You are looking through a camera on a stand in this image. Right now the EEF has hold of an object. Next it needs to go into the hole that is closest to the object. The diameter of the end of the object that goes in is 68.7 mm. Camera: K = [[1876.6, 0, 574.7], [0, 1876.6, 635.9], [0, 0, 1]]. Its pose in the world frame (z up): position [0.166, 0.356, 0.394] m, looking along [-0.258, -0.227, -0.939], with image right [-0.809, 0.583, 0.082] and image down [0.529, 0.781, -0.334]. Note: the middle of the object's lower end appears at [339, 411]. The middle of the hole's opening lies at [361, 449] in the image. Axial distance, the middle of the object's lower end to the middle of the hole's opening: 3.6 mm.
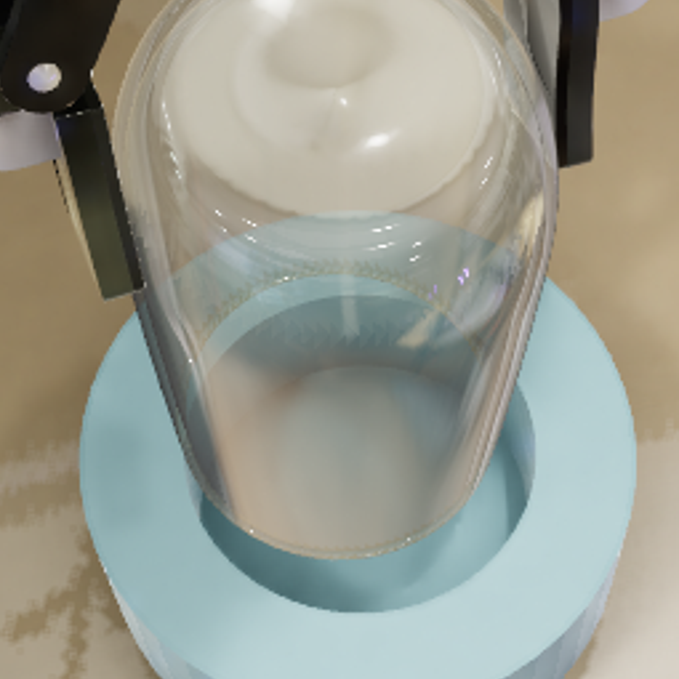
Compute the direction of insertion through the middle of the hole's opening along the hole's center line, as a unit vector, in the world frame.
[0.00, 0.00, -1.00]

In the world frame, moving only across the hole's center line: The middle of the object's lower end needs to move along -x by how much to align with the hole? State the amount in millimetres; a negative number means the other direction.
-0.1
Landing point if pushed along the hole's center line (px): [339, 418]

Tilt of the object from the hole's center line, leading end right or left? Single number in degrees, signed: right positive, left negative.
-2

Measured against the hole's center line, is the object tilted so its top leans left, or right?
Right

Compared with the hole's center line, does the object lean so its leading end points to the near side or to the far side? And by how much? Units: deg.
Far side, 2°

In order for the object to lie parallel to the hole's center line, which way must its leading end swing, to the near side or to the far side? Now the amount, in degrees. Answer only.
Near side, 2°

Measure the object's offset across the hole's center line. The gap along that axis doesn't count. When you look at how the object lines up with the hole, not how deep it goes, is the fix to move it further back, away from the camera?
No

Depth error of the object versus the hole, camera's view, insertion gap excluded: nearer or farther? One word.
farther

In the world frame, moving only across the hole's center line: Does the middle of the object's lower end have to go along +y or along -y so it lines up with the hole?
+y

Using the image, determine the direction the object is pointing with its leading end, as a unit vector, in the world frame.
[0.01, -0.05, -1.00]
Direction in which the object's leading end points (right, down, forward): [-0.12, 0.30, 0.95]
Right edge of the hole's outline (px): [535, 438]

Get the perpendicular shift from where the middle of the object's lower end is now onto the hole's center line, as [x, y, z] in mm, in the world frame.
[0.1, 8.2, 0.0]
